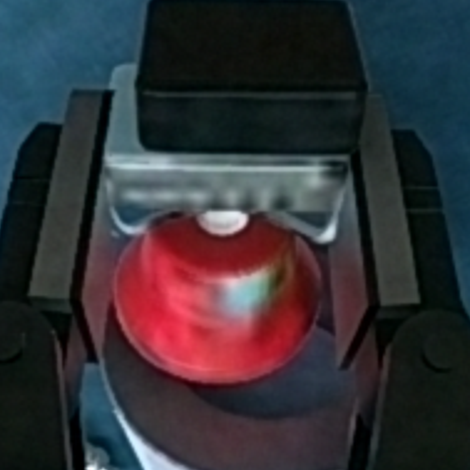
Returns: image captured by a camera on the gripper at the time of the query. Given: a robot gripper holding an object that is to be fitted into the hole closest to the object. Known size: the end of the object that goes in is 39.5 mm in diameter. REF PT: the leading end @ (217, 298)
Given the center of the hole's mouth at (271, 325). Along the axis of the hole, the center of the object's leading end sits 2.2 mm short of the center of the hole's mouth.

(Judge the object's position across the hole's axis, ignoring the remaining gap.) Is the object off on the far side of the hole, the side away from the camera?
Yes

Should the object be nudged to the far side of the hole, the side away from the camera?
No

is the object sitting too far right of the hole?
no

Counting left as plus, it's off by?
9.8 mm

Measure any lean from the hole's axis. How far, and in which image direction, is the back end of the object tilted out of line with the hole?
7° to the right

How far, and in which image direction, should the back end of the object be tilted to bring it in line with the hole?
7° to the left

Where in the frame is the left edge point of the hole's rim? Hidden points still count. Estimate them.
(166, 337)

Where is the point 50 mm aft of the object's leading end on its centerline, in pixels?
(227, 113)

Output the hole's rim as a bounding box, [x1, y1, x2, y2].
[166, 244, 376, 419]

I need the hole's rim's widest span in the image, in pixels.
211 px

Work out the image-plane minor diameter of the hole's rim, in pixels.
174 px

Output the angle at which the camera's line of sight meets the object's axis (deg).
33°

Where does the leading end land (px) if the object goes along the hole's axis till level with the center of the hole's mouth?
(218, 304)

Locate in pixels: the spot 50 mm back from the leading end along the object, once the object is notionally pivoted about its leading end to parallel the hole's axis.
(186, 113)

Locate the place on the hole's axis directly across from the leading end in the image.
(271, 319)

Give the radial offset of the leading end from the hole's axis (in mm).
11.8 mm

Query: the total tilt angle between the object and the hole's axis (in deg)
7°
